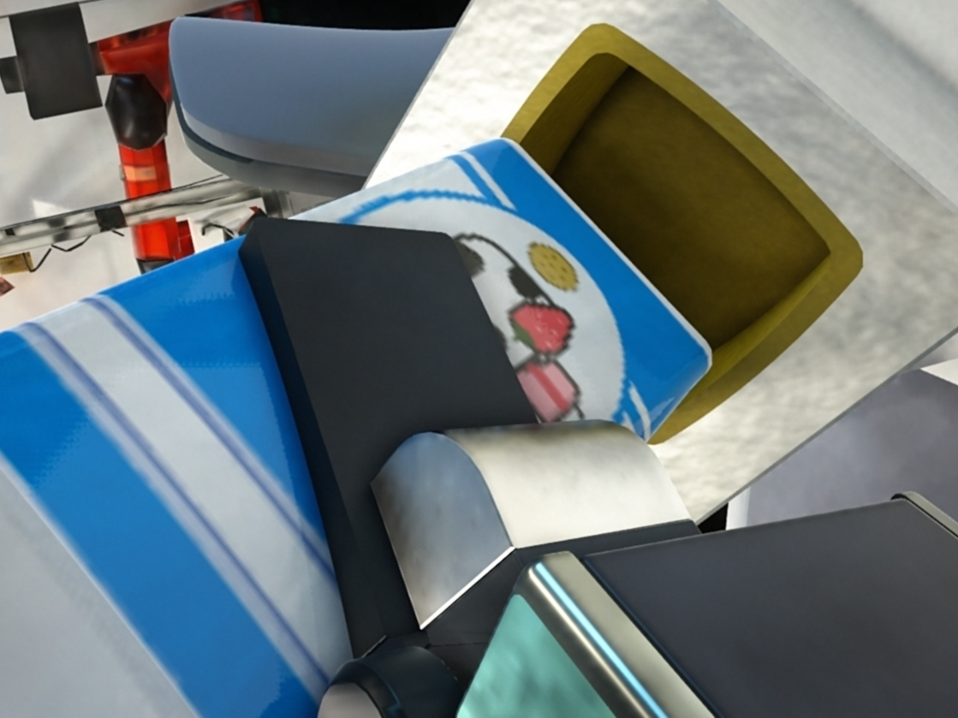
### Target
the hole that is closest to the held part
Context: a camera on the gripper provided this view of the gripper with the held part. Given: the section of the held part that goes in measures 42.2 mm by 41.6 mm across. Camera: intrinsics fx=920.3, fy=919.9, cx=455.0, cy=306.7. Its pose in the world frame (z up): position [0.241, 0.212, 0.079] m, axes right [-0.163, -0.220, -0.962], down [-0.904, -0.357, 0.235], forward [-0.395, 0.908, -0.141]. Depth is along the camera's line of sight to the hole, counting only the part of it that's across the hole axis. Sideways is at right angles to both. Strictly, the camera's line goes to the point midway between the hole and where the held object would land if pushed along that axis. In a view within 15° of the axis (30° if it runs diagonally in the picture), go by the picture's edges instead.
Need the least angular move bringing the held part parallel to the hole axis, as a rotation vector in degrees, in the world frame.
[1, -1, -1]

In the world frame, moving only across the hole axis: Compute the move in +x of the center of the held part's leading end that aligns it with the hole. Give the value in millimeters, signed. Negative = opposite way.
7.5

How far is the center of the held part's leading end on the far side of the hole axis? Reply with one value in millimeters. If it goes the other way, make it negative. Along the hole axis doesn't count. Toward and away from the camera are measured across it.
12.5

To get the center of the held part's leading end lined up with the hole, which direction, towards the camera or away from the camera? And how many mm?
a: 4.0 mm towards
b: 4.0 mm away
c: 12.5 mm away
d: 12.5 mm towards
d

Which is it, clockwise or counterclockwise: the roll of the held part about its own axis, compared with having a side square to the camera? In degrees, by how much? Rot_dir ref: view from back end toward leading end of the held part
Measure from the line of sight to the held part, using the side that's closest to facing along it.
counterclockwise, 7.9 degrees

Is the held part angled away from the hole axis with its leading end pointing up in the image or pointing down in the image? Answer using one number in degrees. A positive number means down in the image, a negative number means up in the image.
1.5

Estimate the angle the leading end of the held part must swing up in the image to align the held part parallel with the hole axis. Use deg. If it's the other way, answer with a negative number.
1.5

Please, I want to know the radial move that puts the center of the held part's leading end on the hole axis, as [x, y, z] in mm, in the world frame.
[7.5, -6.8, -7.3]

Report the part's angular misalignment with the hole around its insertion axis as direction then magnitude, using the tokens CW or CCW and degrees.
CW 2.4

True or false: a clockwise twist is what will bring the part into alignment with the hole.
False

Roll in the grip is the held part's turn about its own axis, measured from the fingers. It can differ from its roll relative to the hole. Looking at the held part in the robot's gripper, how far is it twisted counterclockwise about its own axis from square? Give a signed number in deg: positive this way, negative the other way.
-2.2

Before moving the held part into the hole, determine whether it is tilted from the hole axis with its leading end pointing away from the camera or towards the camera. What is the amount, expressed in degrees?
towards, 0.1 degrees
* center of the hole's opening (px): x=626, y=250
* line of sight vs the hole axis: 30.0 degrees
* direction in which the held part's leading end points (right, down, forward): [0.55, -0.35, 0.76]
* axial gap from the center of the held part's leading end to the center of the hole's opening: 11.4 mm
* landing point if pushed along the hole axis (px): x=566, y=295
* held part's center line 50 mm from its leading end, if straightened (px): x=286, y=520
